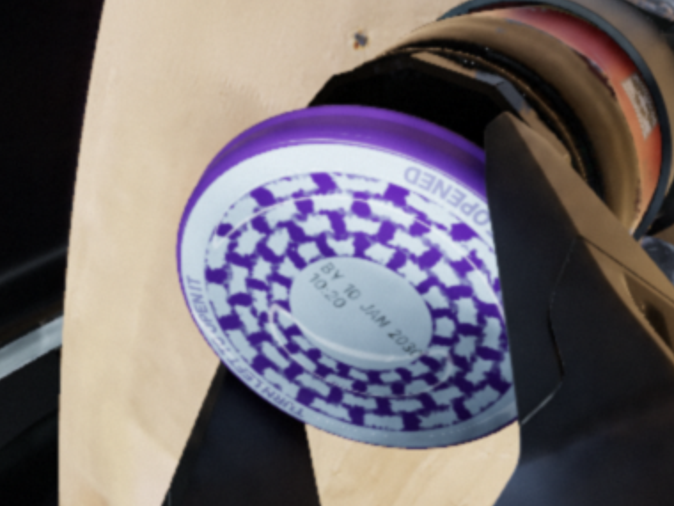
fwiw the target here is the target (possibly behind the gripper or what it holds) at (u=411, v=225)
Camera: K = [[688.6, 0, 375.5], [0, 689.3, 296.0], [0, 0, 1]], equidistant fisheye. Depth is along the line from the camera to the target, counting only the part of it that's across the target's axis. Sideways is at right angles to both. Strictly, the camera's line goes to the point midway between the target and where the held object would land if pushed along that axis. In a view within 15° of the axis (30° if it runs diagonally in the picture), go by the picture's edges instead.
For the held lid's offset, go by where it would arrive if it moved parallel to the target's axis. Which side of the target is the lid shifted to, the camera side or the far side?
The far side, 5 mm.
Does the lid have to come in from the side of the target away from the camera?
Yes
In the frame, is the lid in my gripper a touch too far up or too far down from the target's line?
down
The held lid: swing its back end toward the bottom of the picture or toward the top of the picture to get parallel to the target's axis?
up
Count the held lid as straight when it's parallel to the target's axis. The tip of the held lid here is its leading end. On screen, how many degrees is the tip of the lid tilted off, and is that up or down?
18°, up
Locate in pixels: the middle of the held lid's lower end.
(371, 290)
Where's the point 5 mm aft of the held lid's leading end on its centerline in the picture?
(362, 310)
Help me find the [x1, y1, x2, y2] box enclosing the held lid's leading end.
[189, 103, 575, 424]
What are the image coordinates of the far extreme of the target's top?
(314, 302)
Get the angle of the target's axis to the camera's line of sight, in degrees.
33
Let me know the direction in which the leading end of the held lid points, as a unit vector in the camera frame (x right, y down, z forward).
[0.28, -0.63, 0.73]
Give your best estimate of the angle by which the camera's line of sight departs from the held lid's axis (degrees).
43
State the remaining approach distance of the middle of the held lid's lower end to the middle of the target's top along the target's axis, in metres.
0.015 m
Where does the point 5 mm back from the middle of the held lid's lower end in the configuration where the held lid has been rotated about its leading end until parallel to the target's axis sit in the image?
(355, 303)
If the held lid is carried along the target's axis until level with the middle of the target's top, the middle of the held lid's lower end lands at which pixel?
(410, 258)
